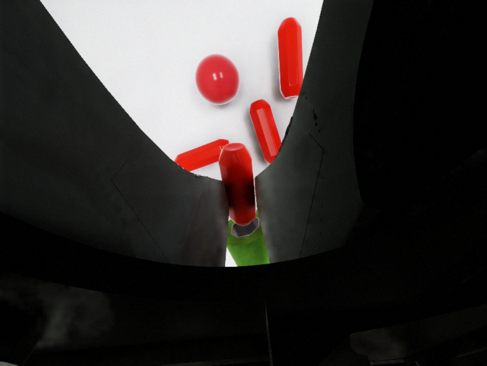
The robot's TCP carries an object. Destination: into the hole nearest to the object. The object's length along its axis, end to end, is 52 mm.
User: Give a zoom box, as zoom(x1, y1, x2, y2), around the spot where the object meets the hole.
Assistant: zoom(180, 130, 330, 280)
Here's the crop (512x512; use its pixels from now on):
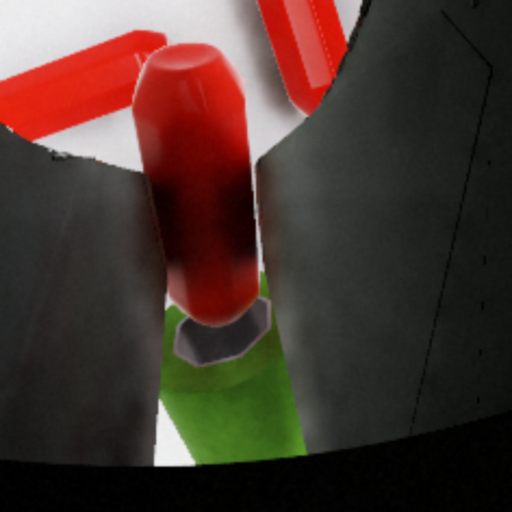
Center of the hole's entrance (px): (222, 326)
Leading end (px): (217, 305)
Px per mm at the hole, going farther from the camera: 3.2
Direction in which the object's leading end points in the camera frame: [0.10, 0.82, 0.57]
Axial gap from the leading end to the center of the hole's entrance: 2.2 mm
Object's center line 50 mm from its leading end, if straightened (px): (107, 69)
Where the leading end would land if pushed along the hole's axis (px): (221, 314)
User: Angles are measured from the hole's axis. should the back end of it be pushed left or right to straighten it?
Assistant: left
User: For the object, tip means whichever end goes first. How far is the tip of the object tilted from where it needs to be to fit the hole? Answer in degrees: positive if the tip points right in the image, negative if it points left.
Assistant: -12°
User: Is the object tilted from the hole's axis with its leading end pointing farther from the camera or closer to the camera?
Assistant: Farther
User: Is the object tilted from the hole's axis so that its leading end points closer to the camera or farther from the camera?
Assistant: Farther
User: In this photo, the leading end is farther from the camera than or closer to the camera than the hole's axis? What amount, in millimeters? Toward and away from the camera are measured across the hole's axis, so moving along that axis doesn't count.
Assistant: Farther, 3.5 mm
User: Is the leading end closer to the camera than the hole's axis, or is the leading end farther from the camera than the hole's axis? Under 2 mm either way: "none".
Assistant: Farther
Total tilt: 17°
